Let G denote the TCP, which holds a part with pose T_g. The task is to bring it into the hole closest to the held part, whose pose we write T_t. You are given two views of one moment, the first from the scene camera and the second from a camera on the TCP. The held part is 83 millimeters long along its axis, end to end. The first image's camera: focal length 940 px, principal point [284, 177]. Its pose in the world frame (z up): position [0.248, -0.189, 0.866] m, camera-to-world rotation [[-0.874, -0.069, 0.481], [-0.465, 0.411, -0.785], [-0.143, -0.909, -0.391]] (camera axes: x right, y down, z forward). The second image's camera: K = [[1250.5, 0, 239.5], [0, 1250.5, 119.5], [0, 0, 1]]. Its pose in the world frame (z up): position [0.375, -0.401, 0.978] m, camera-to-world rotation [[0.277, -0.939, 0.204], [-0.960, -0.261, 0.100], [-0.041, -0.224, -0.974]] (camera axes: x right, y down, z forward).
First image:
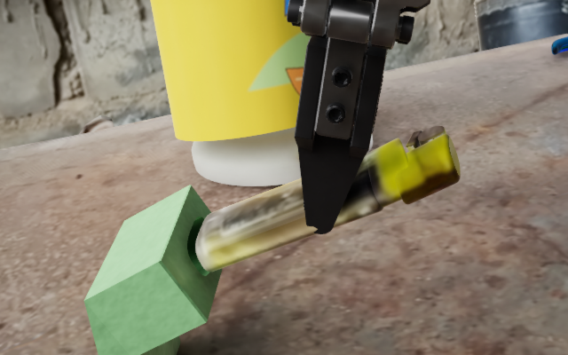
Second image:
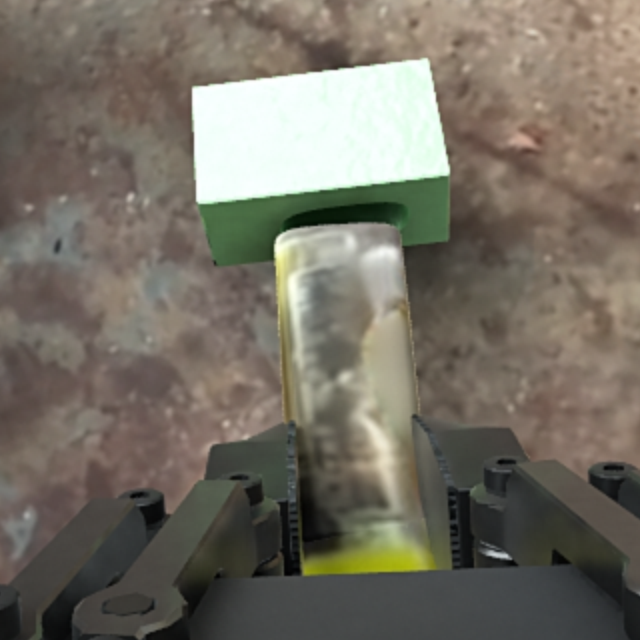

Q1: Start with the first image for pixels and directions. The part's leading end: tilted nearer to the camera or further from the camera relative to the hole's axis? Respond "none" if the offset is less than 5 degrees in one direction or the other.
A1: none
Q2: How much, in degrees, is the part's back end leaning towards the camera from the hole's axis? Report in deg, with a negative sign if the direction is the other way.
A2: -1
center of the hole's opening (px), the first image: [202, 245]
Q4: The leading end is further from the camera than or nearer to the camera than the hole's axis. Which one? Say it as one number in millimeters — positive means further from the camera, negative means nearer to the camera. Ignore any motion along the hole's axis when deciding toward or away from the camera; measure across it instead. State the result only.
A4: -2.1
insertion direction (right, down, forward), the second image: [-0.06, -0.79, 0.61]
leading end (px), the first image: [206, 243]
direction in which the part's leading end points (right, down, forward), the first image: [-0.88, 0.35, 0.30]
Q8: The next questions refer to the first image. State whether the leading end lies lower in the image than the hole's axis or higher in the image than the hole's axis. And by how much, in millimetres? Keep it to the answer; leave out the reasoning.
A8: 0.2 mm lower
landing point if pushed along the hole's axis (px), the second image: [334, 223]
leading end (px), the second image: [335, 234]
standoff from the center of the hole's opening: 2.6 mm
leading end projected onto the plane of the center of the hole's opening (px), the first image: [200, 247]
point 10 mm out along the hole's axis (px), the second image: [350, 267]
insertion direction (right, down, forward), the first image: [-0.84, 0.44, 0.32]
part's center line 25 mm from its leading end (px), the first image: [277, 216]
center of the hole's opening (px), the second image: [345, 223]
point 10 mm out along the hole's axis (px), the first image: [228, 231]
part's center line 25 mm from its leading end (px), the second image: [347, 356]
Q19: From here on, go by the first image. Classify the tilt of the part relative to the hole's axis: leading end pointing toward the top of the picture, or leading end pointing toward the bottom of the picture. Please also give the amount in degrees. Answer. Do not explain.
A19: 6 degrees up
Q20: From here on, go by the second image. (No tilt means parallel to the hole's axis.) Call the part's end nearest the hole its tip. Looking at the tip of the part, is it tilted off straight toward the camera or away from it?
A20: Toward
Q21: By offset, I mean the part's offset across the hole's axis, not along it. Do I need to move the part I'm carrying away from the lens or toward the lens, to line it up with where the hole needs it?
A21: I need to move it away from the lens.
